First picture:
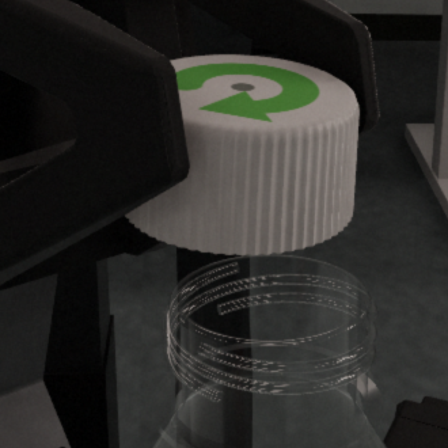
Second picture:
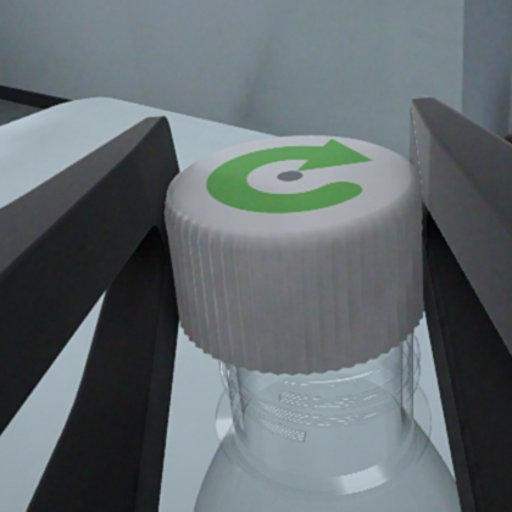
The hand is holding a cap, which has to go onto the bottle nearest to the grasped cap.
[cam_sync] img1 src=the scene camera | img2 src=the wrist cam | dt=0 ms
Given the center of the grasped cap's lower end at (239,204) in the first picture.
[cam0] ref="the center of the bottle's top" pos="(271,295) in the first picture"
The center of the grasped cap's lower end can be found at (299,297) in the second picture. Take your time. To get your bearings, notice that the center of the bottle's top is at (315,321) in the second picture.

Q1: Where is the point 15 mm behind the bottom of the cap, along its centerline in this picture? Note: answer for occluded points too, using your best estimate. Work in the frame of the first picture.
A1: (242,101)
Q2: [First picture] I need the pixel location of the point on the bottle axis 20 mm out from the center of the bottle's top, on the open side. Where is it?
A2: (273,158)
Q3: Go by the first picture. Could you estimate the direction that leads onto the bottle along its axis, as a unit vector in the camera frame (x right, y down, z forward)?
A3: [-0.06, 0.91, 0.40]
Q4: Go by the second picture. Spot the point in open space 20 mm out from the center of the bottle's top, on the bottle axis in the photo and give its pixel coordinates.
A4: (307,197)
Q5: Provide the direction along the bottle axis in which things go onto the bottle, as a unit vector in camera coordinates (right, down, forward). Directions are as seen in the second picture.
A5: [0.09, 0.91, 0.40]
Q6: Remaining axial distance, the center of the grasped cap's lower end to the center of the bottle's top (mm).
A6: 10.2 mm
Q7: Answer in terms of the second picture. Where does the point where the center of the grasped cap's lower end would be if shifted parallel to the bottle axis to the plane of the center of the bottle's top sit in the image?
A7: (304,361)
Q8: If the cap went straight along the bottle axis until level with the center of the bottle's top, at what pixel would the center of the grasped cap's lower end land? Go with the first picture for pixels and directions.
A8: (238,270)
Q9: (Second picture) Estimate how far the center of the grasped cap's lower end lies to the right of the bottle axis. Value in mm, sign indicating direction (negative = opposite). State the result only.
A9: -1.9
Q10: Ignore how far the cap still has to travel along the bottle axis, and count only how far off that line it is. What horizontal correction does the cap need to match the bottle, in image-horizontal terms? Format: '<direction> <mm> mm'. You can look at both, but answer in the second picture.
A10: right 1.9 mm
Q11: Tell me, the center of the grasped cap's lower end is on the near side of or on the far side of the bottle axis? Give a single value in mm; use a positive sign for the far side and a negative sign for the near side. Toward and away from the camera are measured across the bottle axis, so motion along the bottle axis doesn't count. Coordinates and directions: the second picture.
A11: -8.7
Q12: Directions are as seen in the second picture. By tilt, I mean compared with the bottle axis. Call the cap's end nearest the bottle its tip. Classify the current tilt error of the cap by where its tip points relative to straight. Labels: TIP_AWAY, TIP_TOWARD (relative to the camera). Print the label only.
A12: TIP_TOWARD
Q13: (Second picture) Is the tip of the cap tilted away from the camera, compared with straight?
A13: No
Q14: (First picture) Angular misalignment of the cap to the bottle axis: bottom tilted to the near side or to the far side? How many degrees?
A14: Far side, 1°
